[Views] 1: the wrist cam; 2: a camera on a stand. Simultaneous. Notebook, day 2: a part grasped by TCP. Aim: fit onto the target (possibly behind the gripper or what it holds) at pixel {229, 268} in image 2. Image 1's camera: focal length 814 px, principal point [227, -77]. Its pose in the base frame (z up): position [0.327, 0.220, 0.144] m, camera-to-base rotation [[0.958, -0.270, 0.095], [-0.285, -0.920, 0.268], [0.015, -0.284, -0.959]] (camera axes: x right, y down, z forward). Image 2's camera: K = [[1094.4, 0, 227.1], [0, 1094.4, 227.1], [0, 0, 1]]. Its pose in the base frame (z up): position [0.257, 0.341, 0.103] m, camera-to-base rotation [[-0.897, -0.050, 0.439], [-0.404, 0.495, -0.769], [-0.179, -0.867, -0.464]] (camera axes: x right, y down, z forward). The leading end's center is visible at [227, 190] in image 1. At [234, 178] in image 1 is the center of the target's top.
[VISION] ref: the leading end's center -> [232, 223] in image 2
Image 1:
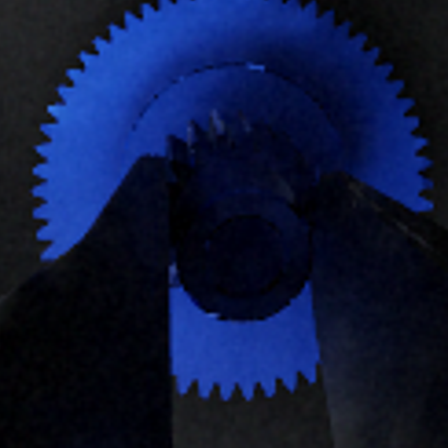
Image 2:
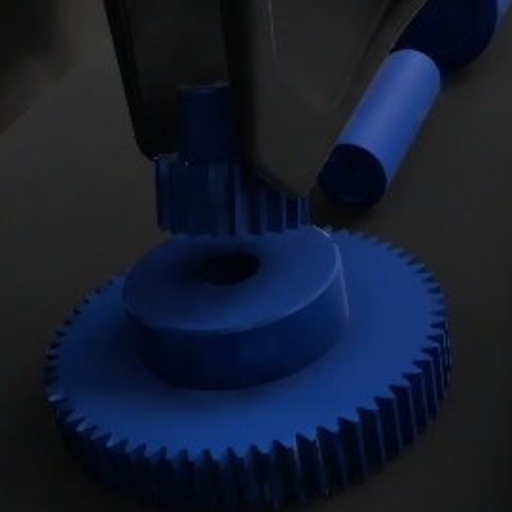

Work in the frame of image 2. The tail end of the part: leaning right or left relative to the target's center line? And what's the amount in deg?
right, 10°
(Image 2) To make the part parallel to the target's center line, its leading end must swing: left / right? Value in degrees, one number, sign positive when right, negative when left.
10
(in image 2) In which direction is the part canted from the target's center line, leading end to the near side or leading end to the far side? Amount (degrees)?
near side, 17°
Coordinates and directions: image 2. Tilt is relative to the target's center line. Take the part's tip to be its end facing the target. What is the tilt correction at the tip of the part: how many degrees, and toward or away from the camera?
17° away from the camera
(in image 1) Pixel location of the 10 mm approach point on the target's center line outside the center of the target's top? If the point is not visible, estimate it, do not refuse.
[236, 179]
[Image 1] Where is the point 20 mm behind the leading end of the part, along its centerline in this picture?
[245, 256]
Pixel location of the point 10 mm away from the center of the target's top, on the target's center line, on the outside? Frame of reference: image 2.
[217, 210]
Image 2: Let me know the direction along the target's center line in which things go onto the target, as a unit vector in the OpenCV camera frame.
[0.18, 0.87, 0.46]
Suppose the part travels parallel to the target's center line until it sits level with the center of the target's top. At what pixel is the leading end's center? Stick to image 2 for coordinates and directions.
[241, 265]
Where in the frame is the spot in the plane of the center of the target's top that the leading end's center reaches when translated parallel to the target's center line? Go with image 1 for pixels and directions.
[226, 188]
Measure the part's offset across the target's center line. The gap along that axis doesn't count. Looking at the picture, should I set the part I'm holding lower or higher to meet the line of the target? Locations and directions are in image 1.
higher
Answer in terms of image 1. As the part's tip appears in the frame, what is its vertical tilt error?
Tip tilted up
